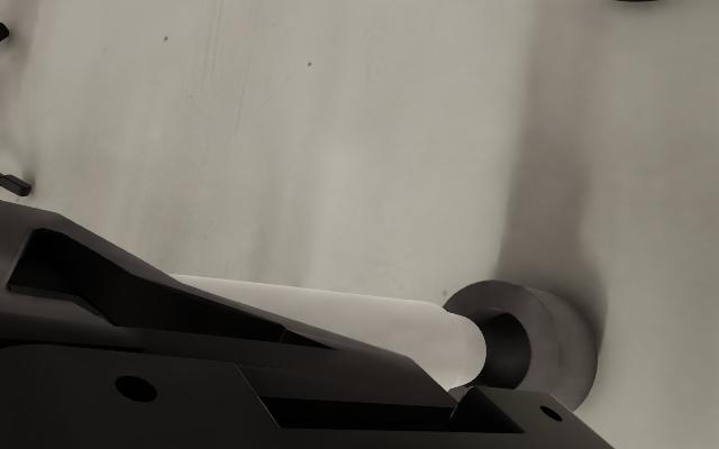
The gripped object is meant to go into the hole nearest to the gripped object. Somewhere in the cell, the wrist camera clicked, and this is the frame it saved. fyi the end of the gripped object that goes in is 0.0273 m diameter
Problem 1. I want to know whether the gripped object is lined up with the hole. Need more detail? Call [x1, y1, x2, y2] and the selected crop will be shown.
[370, 239, 580, 449]
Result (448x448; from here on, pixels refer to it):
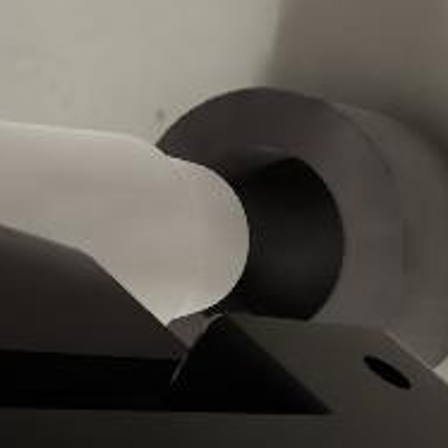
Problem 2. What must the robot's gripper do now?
Swing the gripped object's rear end 3 degrees toward the top of the picture, pivoting on its leading end. Shift the gripped object 6 mm to the near side. Then push it straight in.
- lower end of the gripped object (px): [184, 236]
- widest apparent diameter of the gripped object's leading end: 150 px
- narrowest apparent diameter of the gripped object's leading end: 130 px
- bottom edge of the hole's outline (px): [248, 337]
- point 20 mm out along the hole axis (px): [197, 235]
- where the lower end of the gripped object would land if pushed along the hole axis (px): [224, 240]
